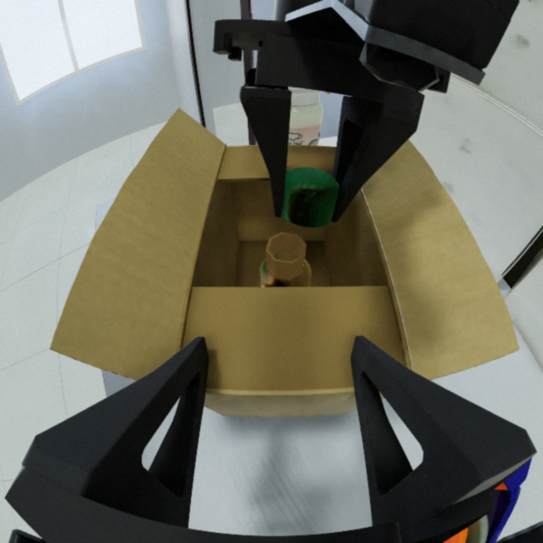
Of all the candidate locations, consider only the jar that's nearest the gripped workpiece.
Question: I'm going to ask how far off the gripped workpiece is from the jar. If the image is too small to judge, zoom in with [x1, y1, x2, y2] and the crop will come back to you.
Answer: [210, 160, 370, 320]
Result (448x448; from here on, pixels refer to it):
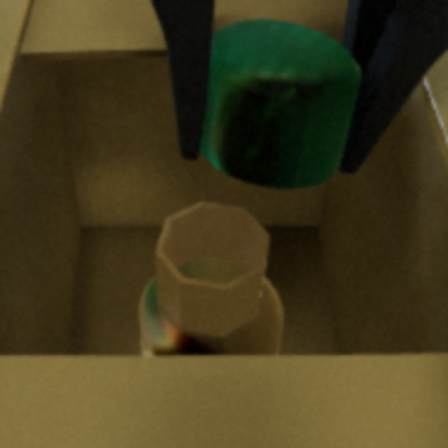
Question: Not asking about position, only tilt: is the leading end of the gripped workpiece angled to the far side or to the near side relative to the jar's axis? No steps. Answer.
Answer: Near side
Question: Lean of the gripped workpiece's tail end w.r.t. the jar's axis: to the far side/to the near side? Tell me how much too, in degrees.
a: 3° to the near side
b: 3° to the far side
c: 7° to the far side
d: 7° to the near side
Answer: c
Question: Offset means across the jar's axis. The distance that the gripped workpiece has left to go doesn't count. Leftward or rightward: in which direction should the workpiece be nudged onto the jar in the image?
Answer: Leftward
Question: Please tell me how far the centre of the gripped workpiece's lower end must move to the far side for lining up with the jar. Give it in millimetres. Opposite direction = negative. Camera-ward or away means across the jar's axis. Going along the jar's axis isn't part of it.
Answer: -10.7
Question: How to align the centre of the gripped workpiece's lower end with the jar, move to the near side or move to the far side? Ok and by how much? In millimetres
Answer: Near side, 10.7 mm
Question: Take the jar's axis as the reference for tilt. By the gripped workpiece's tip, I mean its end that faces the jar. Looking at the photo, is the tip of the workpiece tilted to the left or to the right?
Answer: To the left.
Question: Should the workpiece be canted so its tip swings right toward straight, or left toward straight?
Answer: Right
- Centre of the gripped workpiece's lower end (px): (268, 143)
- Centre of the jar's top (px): (213, 242)
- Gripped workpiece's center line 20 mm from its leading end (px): (284, 63)
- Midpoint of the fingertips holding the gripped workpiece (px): (266, 153)
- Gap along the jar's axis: 22.2 mm
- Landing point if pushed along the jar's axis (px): (260, 213)
